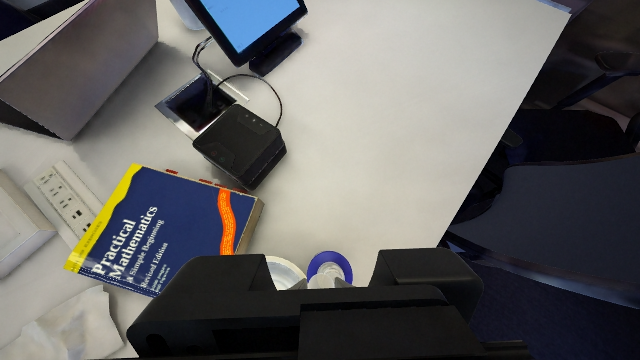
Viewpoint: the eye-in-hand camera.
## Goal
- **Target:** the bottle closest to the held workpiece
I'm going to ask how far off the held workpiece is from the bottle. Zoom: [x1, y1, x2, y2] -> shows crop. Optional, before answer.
[270, 240, 370, 340]
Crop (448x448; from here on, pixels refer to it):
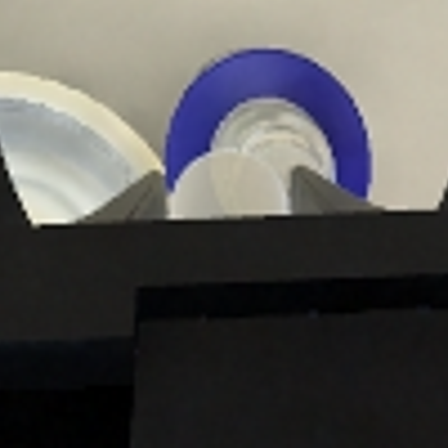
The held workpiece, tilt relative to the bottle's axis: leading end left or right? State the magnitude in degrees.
Can't tell exactly from this view: probably between 28° left and 23° right. A closer look or another angle would help.
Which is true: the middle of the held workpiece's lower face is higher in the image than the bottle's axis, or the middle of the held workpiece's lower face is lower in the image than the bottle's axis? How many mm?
lower, 3 mm
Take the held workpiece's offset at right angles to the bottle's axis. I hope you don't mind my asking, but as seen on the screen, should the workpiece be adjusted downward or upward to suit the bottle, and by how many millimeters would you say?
Upward, 3 mm
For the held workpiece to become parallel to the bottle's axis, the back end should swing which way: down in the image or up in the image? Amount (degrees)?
Unclear from this view: somewhere between 42° up and 9° down. A closer look or another angle would help.
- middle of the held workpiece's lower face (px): (229, 212)
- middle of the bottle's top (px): (283, 191)
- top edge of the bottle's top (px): (282, 140)
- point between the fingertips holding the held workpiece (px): (224, 189)
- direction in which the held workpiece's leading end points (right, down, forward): [-0.01, 0.12, 0.99]
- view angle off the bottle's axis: 9°
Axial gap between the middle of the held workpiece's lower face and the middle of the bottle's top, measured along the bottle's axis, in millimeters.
Unclear from nearly end-on: about 0 to 11 mm. A look from the side would settle it.
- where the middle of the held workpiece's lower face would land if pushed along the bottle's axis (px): (228, 209)
